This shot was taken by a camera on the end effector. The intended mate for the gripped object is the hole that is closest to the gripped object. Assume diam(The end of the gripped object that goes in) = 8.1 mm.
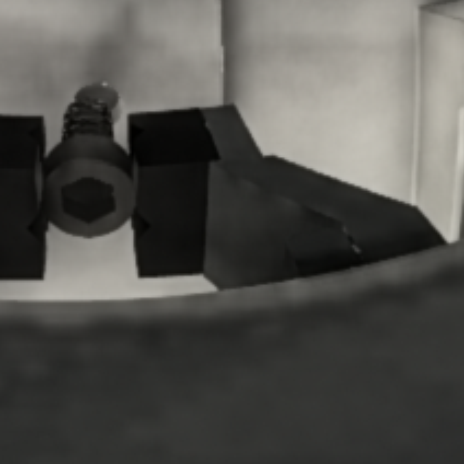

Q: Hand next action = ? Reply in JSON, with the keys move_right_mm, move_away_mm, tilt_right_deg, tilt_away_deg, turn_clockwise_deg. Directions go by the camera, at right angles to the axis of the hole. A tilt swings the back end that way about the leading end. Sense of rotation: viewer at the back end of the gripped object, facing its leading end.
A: {"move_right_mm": 1.7, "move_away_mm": 0.1, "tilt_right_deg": 0, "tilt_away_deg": -5, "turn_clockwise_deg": 0}

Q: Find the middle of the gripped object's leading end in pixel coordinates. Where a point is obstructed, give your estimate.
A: [87, 117]

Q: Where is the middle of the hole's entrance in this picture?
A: [97, 107]

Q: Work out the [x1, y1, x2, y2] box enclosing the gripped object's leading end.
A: [63, 95, 112, 138]

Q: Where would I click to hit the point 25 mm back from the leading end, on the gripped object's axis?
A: [88, 188]

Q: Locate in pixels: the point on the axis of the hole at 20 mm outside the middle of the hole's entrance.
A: [98, 146]

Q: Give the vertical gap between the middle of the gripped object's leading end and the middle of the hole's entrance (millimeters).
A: 6.4 mm

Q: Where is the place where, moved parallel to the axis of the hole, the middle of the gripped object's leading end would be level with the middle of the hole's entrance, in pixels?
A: [88, 106]

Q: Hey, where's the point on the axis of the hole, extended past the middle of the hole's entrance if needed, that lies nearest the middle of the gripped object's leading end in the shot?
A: [97, 118]

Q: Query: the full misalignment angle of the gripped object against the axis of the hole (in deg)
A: 5 deg
